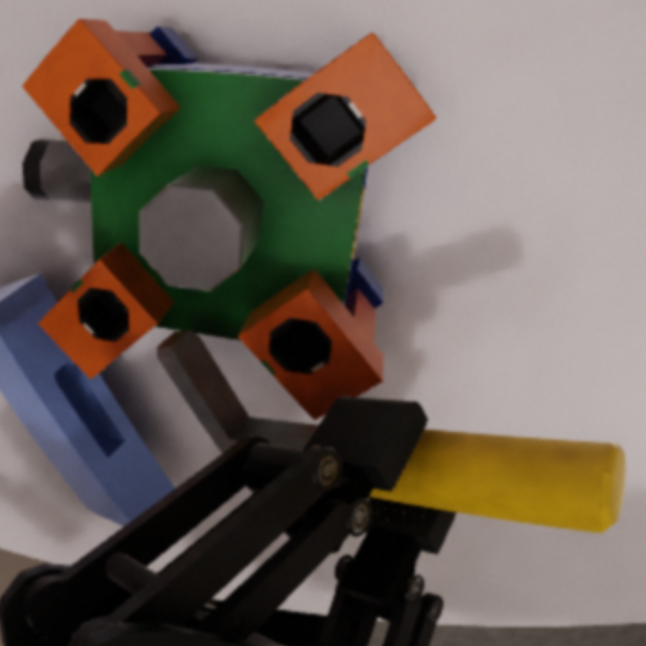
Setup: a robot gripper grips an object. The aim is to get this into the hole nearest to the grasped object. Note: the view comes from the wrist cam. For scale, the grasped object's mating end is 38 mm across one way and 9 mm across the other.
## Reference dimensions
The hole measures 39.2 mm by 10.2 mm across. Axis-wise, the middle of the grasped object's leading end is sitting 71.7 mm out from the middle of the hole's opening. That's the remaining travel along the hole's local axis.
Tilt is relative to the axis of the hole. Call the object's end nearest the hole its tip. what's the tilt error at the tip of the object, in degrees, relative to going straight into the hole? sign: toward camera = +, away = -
-4°

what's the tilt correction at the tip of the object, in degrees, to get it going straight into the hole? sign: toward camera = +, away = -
+4°

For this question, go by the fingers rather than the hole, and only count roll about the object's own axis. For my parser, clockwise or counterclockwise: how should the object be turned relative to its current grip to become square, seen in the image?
counterclockwise

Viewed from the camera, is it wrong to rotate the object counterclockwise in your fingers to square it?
No

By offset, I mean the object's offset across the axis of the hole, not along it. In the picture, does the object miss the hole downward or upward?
It misses upward in the picture.

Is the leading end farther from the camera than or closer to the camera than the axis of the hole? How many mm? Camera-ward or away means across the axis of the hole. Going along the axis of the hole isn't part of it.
Closer, 5.4 mm

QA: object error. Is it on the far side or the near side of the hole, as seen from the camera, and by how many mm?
Near side, 5.4 mm

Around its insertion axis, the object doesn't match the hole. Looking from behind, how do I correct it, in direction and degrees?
Clockwise by 2°

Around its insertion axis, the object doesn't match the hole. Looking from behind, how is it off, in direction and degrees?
Counter-clockwise by 2°
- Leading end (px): [200, 396]
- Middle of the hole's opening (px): [89, 409]
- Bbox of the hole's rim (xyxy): [54, 361, 124, 455]
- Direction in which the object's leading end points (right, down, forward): [-0.75, 0.00, 0.66]
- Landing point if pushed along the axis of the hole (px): [79, 386]
